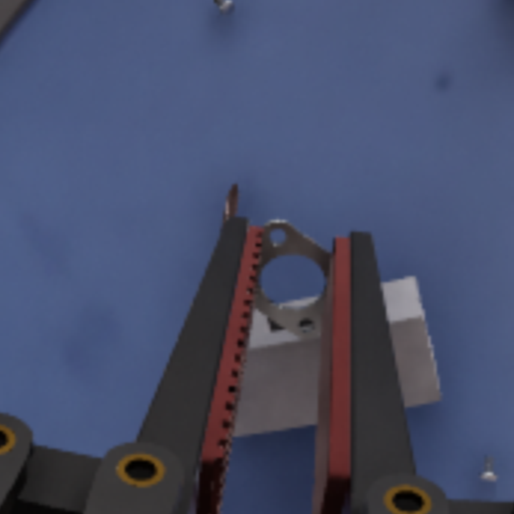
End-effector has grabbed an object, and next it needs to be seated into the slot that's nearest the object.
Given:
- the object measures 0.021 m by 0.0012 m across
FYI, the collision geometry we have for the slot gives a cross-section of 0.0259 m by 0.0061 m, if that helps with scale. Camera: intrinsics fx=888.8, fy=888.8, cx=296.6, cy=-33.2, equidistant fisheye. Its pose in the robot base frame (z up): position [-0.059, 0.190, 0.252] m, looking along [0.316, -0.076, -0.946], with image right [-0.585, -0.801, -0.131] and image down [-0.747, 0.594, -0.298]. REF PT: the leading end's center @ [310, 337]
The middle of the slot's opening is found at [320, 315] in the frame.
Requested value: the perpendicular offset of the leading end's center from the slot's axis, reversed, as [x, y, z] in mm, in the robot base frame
[4.1, -3.9, -9.4]

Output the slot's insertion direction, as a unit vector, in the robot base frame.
[-0.79, 0.37, -0.50]

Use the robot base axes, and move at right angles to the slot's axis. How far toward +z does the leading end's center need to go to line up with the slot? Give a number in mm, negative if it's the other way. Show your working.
Move to the right ≈ 3.4 mm, along [-0.35, -0.93, -0.13]
Move further from the camera ≈ 10.4 mm, along [0.51, -0.07, -0.86]
z: 3.4 × -0.13 + 10.4 × -0.86 = -9.4 mm
Final answer: -9.4

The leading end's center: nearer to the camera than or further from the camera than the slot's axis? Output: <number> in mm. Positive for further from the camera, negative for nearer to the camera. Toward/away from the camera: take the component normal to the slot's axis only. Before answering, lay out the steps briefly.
Leading end at [310, 337], slot at [320, 315]
Gap along the axis ≈ 1.9 mm
Pushed straight in, it lands at [312, 344]
Its miss has a component of 25.4 px nearer to the camera
Scale that way ≈ 2.45 px/mm
Offset = 25.4 / 2.45 = 10.4 mm
Final answer: -10.4

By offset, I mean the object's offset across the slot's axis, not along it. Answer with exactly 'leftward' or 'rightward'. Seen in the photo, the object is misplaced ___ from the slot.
leftward

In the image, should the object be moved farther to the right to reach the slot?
Yes
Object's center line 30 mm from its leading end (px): [273, 221]
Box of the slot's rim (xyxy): [264, 297, 377, 333]
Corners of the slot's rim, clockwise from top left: [266, 318], [375, 297], [377, 312], [264, 333]
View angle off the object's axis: 56°
